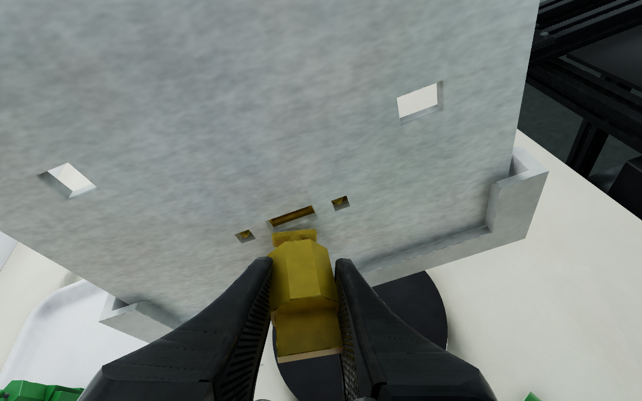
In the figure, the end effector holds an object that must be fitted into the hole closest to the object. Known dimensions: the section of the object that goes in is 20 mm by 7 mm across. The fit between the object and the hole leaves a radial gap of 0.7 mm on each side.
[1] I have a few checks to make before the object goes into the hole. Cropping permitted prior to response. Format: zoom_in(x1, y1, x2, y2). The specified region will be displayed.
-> zoom_in(180, 160, 410, 390)
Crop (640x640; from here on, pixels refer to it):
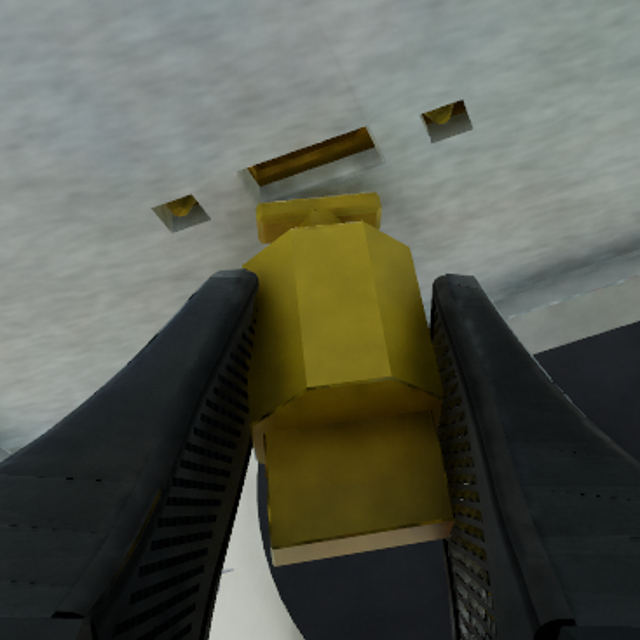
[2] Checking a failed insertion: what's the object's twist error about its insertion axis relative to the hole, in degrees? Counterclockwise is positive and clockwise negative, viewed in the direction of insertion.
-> -20.3°
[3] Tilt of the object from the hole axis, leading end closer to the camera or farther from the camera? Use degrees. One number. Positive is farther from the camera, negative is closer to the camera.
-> -0.9
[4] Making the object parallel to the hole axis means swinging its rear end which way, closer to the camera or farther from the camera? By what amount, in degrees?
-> 0.9° closer
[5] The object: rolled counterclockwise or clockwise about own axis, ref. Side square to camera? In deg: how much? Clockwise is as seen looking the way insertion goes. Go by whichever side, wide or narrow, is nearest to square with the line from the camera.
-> 4.3° clockwise
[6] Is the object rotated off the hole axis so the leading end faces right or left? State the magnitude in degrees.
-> 0.2° left
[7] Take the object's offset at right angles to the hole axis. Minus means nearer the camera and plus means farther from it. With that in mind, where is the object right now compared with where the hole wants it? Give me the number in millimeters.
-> +6.2 mm
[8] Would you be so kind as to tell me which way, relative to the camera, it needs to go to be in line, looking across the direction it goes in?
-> Toward the camera
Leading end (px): (317, 207)
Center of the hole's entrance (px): (312, 168)
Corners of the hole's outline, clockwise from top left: (238, 173), (365, 129), (383, 164), (261, 206)
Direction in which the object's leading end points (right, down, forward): [-0.17, -0.68, 0.71]
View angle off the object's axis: 50.1°
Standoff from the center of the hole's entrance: 2.9 mm
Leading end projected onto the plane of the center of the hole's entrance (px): (316, 194)
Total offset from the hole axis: 6.2 mm
